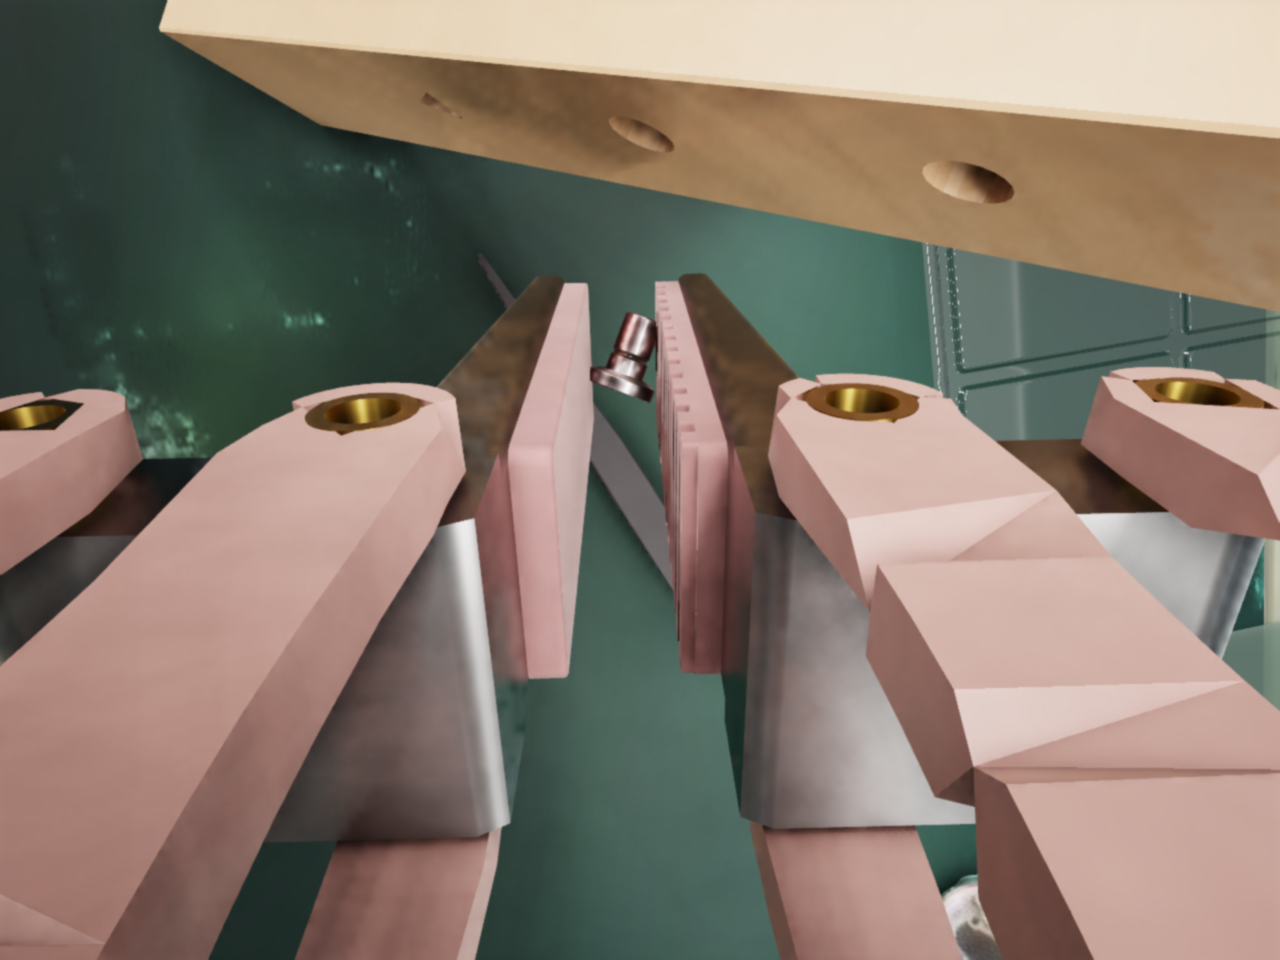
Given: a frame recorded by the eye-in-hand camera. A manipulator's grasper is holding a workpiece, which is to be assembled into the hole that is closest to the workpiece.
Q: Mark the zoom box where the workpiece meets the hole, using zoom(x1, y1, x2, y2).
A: zoom(580, 60, 950, 430)
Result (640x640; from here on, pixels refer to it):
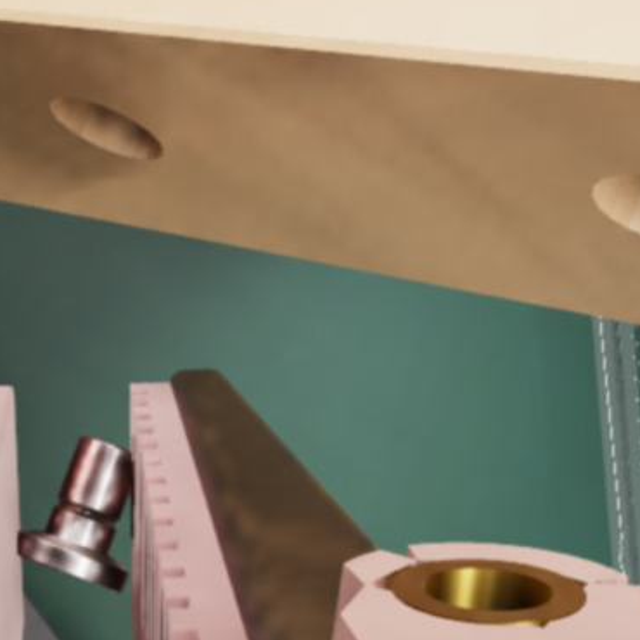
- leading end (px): (111, 446)
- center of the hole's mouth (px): (106, 129)
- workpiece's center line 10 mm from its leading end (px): (66, 569)
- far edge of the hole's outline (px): (102, 147)
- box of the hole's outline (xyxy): [50, 97, 163, 159]
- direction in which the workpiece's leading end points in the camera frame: [0.35, -0.93, -0.11]
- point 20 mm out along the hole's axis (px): (13, 376)
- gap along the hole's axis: 22 mm
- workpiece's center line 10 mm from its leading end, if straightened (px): (64, 568)
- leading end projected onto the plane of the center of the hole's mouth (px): (220, 164)
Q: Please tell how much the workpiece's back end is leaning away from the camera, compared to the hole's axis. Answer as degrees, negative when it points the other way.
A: +1.6
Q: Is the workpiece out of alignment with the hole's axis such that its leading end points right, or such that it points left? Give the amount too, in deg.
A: left, 1.1°
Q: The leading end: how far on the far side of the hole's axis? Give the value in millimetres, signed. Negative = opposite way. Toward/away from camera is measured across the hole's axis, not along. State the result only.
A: -3
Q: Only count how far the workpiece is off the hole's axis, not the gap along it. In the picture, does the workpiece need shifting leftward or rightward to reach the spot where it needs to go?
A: It needs shifting leftward.
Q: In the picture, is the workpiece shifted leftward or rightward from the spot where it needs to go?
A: It's shifted rightward.
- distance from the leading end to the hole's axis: 10 mm
